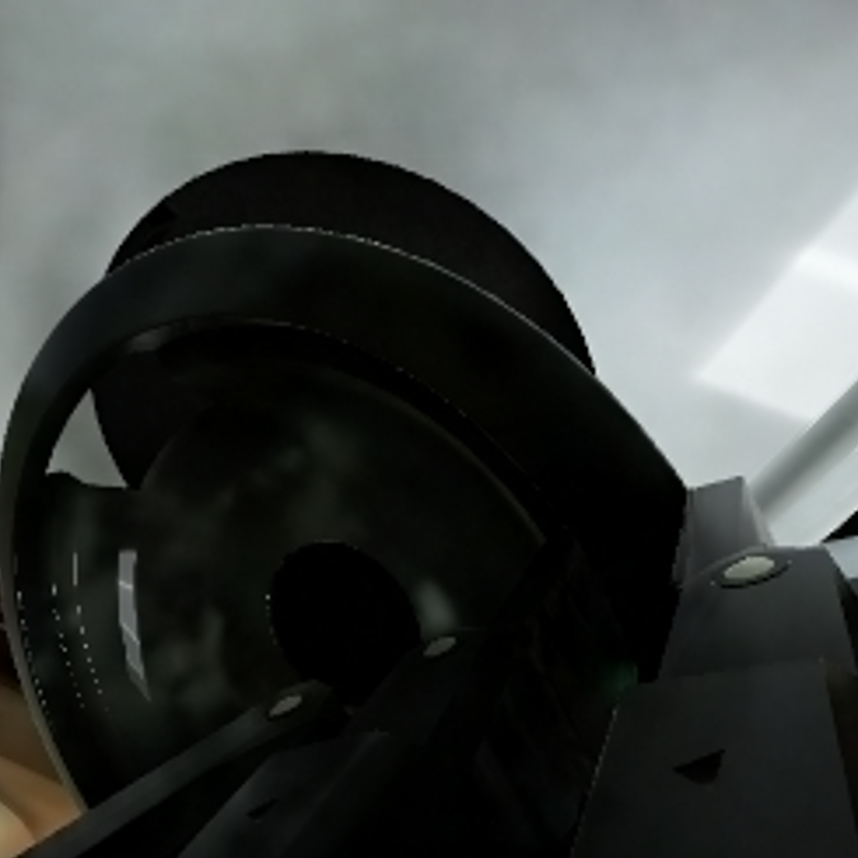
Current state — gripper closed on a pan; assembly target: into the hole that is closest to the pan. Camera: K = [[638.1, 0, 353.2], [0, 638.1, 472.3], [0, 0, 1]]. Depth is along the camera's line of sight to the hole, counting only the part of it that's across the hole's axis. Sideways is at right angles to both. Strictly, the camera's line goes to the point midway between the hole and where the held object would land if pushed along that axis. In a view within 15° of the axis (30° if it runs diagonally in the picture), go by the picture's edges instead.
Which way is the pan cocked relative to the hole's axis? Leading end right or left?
right
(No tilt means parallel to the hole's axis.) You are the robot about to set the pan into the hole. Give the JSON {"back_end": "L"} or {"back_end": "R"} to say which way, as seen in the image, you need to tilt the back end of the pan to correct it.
{"back_end": "R"}
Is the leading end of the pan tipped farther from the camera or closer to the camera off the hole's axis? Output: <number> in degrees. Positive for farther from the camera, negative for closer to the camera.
10.2
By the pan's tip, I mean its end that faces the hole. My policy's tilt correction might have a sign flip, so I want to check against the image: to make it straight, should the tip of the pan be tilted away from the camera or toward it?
The tip should be tilted toward the camera.
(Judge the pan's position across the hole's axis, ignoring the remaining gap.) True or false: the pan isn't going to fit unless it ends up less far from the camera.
True
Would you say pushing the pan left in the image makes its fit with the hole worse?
No
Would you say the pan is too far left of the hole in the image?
No
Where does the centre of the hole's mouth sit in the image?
[325, 438]
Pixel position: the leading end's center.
[343, 624]
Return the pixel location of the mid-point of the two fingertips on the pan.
[667, 569]
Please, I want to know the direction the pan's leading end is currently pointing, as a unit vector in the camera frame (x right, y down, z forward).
[0.51, -0.22, 0.83]
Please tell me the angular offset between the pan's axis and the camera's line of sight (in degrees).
41.1
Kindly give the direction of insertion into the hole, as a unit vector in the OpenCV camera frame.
[0.26, -0.54, 0.80]
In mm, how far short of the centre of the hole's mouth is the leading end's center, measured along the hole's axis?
64.8 mm
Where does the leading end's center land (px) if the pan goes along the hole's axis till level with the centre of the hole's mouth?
[394, 489]
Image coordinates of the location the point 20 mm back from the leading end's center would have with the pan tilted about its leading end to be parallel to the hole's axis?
[321, 684]
